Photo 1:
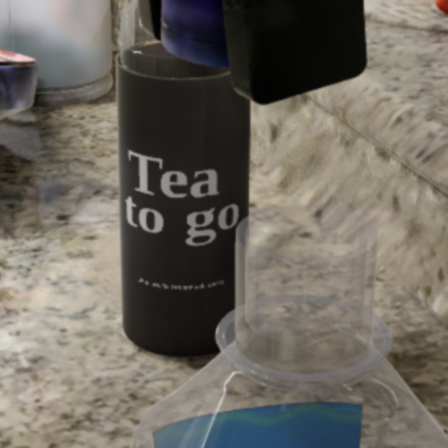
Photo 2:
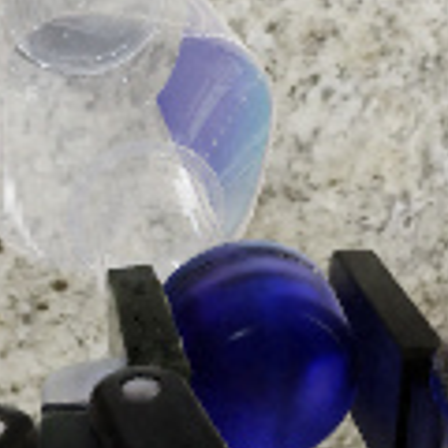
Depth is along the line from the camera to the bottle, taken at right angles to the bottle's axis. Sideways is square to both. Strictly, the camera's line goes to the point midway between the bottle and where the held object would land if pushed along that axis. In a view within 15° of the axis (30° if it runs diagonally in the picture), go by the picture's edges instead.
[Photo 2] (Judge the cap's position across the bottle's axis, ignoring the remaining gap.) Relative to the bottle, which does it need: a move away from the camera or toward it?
away

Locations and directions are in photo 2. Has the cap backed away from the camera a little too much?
No

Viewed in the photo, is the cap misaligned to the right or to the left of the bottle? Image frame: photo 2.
Right

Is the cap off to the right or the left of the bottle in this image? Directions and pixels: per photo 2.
The right
